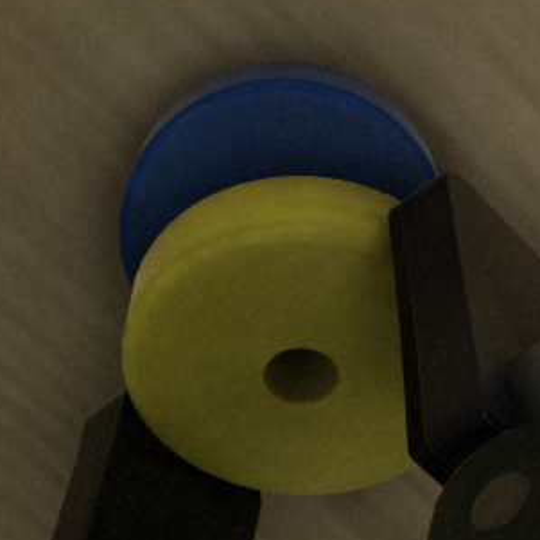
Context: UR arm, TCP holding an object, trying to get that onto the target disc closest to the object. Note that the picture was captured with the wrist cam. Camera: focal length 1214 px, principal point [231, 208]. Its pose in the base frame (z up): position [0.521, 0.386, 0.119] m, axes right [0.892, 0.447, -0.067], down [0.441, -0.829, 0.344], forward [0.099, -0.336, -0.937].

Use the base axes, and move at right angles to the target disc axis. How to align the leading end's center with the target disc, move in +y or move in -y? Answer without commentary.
+y

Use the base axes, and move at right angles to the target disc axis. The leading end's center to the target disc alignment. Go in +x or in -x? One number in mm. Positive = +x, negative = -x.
-5

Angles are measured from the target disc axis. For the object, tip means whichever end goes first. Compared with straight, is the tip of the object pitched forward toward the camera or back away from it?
The tip is pitched forward toward the camera.

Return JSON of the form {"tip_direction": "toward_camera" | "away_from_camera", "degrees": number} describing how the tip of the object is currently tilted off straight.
{"tip_direction": "toward_camera", "degrees": 15}

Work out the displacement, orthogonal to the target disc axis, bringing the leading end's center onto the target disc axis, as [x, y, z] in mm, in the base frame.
[-4.6, 3.8, 0.0]

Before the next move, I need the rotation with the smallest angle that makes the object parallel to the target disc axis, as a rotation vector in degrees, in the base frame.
[-13, -7, 0]

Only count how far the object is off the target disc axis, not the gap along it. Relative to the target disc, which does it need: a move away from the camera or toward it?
toward

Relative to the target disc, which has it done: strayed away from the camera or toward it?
away

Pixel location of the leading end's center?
[301, 312]

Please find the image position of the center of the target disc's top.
[281, 242]

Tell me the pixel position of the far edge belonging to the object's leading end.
[293, 432]

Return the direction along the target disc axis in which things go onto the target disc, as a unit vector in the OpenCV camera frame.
[0.07, -0.34, 0.94]

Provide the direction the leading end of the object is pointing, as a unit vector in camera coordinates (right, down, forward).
[0.06, -0.58, 0.82]

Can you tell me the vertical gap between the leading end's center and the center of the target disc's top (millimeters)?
7 mm

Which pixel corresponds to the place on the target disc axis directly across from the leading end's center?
[280, 265]

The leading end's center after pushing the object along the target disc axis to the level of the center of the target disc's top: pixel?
[301, 287]
